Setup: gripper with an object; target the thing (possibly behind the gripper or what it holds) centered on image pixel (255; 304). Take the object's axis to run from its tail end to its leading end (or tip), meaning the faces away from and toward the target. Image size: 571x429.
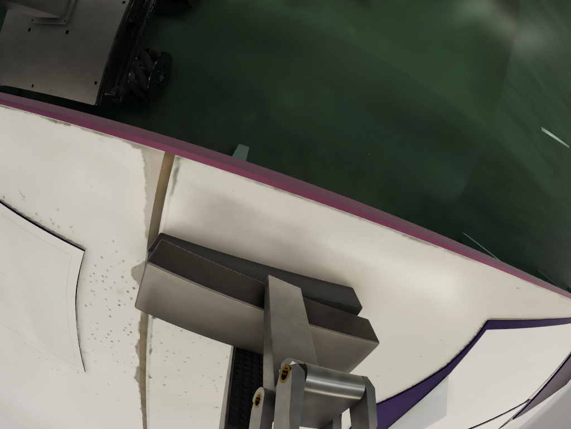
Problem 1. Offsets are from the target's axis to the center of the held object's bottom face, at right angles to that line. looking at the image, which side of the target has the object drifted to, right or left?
right
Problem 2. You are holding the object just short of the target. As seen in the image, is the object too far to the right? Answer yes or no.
Yes
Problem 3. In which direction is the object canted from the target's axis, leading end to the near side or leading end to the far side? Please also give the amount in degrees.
0.1° to the near side
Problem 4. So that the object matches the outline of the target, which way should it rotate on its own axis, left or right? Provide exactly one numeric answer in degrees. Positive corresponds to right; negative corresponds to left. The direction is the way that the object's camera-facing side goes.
-7.6
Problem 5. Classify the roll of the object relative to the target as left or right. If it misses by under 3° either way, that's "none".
right
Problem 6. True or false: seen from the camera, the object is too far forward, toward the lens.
True
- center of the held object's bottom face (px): [264, 307]
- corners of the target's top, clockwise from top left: [147, 248], [364, 307], [341, 339], [141, 291]
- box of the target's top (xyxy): [141, 248, 364, 339]
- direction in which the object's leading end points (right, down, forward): [-0.10, -0.38, 0.92]
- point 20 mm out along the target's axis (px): [255, 326]
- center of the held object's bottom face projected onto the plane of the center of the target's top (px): [264, 302]
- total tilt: 0.1°
